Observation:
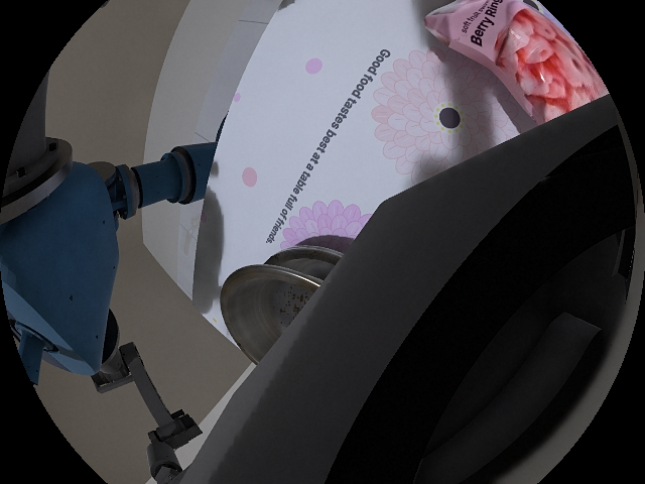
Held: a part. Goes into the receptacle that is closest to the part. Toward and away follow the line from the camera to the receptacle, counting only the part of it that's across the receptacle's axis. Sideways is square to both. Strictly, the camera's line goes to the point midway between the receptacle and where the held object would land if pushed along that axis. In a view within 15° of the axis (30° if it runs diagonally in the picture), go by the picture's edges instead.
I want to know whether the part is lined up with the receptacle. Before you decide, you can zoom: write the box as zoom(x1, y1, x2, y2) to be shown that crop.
zoom(210, 170, 480, 440)
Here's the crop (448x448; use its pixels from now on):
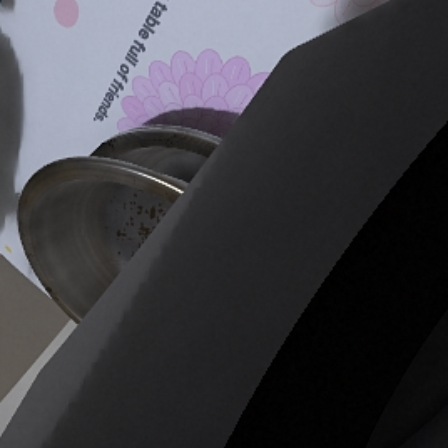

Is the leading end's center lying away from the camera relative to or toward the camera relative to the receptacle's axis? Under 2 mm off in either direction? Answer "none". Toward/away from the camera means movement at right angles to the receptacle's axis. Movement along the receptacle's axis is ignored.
toward

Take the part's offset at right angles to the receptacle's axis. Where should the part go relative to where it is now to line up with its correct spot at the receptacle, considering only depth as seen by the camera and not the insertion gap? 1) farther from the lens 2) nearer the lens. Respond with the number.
1

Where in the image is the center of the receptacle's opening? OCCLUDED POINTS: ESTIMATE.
[180, 248]

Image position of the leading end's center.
[171, 243]

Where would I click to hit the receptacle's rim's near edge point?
[231, 168]

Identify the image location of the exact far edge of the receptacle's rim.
[146, 297]

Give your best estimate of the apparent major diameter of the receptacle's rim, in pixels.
224

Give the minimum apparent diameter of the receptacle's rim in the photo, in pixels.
154

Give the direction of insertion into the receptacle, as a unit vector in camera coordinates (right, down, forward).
[0.38, -0.38, 0.84]

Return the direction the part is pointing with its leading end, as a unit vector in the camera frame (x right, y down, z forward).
[0.38, -0.38, 0.85]

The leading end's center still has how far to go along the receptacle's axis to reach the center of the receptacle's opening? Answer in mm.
7.2 mm

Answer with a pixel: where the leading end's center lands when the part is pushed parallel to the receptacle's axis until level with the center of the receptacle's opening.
[176, 237]

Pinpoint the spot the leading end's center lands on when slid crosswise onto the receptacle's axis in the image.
[176, 254]
